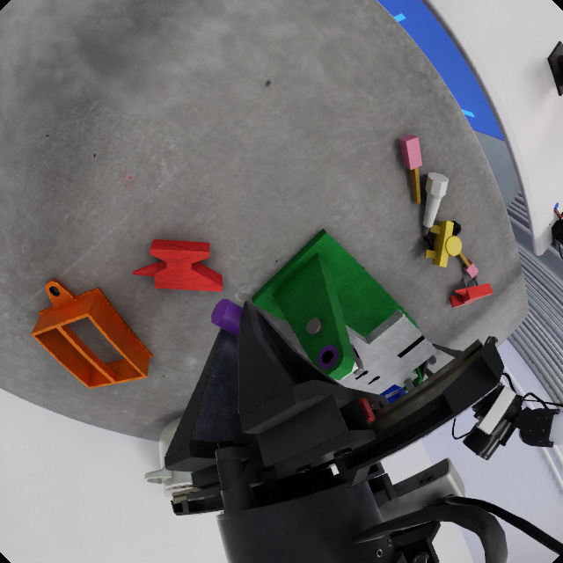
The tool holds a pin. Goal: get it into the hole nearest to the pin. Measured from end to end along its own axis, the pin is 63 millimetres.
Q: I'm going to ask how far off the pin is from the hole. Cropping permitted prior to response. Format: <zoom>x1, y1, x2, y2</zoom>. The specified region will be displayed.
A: <zoom>270, 300, 370, 400</zoom>
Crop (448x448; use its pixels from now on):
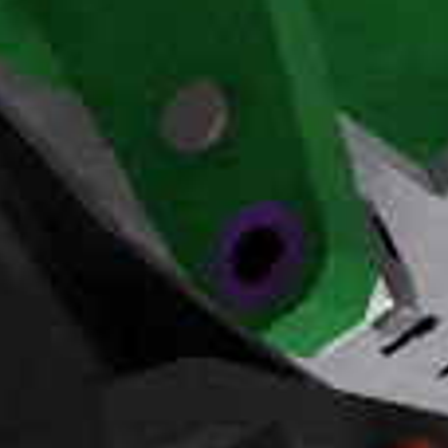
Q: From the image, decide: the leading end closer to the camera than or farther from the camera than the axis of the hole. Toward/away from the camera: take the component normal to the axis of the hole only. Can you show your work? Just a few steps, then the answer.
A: Leading end at (130, 238), hole at (257, 255)
Gap along the axis ≈ 29.6 mm
Pushed straight in, it lands at (254, 291)
Its miss has a component of 12.5 px closer to the camera
Scale that way ≈ 4.68 px/mm
Offset = 12.5 / 4.68 = 2.7 mm
Answer: Closer
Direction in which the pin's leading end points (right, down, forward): [0.68, 0.49, 0.55]
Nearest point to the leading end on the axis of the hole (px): (134, 198)
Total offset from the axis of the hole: 6.1 mm
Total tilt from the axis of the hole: 3°
